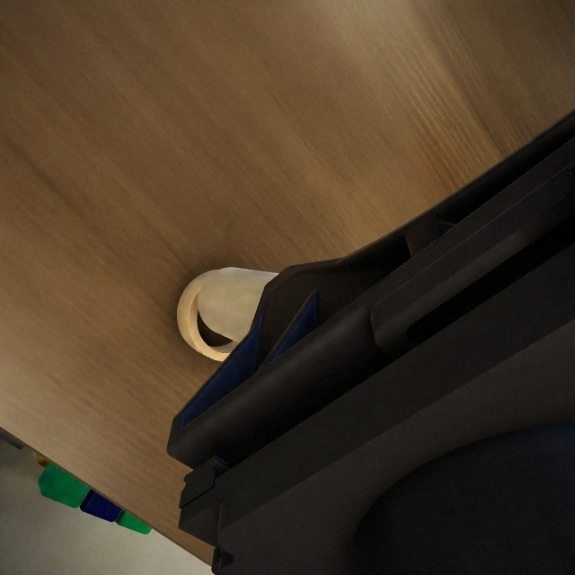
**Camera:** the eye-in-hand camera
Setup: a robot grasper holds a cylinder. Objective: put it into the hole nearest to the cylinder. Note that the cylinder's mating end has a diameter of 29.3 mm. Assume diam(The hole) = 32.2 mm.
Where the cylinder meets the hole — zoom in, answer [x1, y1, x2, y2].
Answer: [140, 220, 330, 410]
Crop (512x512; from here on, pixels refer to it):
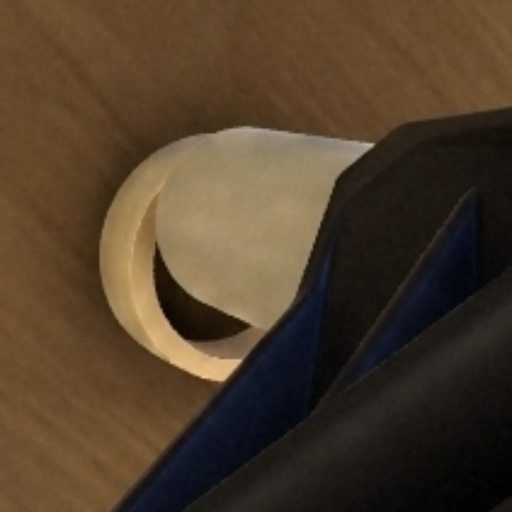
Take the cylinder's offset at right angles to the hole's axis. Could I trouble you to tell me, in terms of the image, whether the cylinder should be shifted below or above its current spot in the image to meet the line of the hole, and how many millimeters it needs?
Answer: Below, 6 mm
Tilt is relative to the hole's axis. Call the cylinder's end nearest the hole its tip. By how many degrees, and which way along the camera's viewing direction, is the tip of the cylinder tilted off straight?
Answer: 5° away from the camera
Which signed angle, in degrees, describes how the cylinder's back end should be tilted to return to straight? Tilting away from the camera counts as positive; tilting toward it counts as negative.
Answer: +5°
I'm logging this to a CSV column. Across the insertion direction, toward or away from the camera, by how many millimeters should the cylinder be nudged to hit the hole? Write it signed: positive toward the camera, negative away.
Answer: -7
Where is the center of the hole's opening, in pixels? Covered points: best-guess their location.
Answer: [247, 262]
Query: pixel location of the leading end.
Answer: [242, 218]
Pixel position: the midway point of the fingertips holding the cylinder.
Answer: [465, 221]
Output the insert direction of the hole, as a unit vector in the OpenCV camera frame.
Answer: [-0.51, -0.12, 0.85]
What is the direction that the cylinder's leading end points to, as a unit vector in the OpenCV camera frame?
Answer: [-0.44, -0.09, 0.89]
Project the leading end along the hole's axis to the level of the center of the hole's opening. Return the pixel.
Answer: [225, 213]
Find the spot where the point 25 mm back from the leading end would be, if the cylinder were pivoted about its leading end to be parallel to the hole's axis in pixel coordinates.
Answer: [315, 242]
